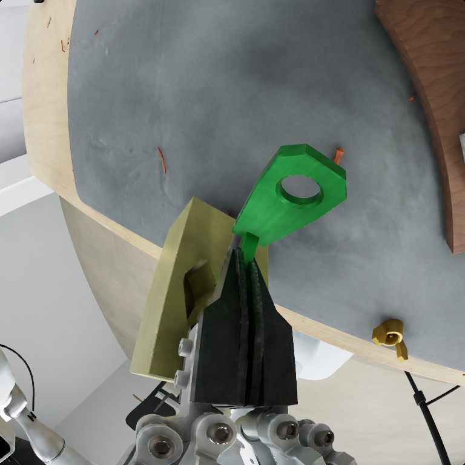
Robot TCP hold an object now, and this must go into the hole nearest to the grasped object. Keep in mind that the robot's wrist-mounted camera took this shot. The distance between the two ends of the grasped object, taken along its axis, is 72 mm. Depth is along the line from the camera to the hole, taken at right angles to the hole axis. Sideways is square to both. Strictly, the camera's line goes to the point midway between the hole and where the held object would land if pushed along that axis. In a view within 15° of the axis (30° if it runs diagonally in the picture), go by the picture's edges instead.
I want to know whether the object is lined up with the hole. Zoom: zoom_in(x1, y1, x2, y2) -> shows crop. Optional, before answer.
zoom_in(90, 130, 360, 400)
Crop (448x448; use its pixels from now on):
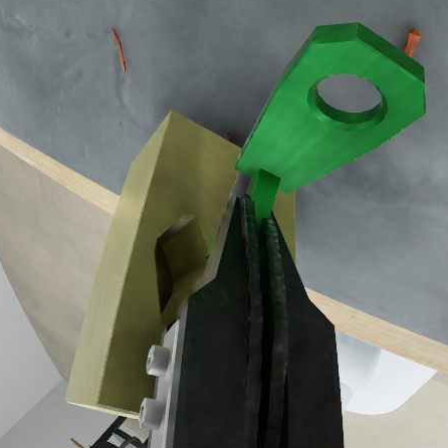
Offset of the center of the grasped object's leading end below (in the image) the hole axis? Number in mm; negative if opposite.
-5.1
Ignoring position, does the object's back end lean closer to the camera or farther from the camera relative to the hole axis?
Closer
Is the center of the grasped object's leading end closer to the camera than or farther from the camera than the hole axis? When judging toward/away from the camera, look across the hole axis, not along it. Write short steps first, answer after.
Leading end at [233, 208], hole at [182, 266]
Gap along the axis ≈ 10.6 mm
Pushed straight in, it lands at [215, 222]
Its miss has a component of 52.6 px farther from the camera
Scale that way ≈ 2.54 px/mm
Offset = 52.6 / 2.54 = 20.7 mm
Final answer: Farther
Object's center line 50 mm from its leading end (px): [320, 132]
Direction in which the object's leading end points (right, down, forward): [-0.34, 0.38, 0.86]
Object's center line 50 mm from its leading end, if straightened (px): [358, 111]
